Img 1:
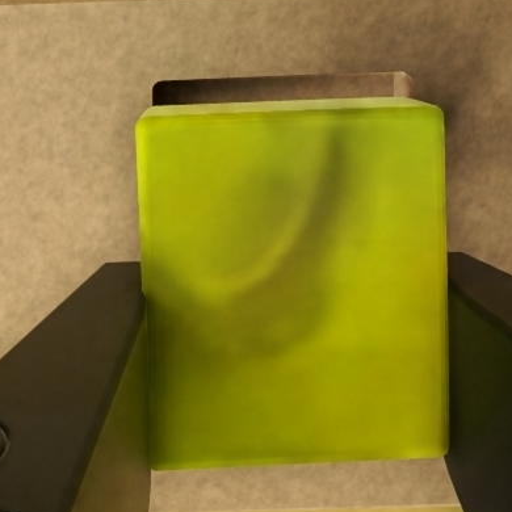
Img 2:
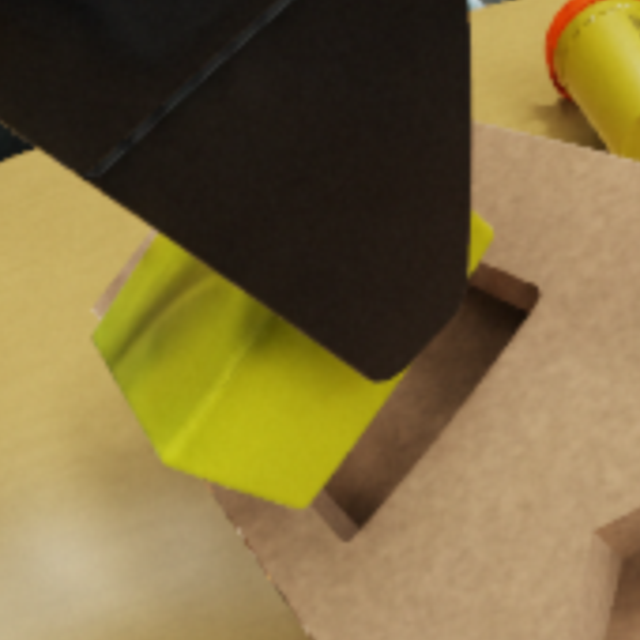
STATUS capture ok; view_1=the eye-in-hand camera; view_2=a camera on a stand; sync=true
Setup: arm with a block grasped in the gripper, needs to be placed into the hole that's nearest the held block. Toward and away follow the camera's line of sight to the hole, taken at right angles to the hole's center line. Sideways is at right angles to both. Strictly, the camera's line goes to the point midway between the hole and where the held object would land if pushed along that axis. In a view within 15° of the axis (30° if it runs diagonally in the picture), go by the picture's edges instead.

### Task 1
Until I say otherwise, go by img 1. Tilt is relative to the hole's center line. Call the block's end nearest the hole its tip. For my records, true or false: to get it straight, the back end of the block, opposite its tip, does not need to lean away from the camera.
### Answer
False
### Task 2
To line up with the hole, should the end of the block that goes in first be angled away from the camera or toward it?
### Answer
toward
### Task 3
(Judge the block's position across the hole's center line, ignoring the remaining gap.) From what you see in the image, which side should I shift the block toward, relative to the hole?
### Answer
The right
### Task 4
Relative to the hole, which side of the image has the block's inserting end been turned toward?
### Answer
Left
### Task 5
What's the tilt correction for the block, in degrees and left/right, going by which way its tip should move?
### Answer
2° right
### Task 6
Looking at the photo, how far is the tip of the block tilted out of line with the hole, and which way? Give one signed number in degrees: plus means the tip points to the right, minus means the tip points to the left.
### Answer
-2°
